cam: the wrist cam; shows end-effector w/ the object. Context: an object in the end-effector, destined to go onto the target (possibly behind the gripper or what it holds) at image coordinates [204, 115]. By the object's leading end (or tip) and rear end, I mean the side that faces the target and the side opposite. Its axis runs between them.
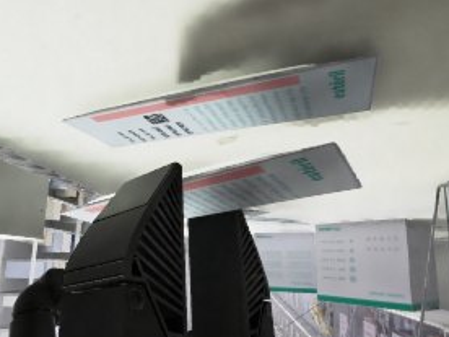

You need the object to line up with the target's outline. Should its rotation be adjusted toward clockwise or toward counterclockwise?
It should be adjusted toward clockwise.

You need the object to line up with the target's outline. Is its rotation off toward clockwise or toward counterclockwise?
It's off toward counterclockwise.

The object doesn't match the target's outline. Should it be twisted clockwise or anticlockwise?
clockwise

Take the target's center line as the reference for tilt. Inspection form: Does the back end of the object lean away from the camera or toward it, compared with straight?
The back end leans 9° toward the camera.

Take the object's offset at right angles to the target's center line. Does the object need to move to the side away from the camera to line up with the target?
No

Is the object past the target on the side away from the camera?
Yes

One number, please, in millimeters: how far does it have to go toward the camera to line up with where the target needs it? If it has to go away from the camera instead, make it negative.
+5.0 mm

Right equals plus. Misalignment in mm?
-6.1 mm

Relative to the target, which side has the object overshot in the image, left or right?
Left
